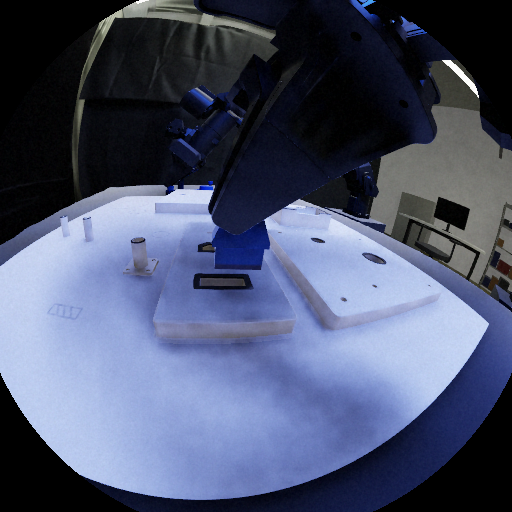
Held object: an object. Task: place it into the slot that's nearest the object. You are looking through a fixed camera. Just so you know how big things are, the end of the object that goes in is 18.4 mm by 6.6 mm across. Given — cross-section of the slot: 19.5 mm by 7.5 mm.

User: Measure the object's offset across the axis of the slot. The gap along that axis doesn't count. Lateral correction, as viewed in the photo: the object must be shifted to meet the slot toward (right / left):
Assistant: Left
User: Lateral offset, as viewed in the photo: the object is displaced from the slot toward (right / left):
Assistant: Right
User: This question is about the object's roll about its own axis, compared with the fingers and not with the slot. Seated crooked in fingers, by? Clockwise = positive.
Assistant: +6°
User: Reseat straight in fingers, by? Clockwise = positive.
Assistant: -6°
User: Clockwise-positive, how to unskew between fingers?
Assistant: -6°
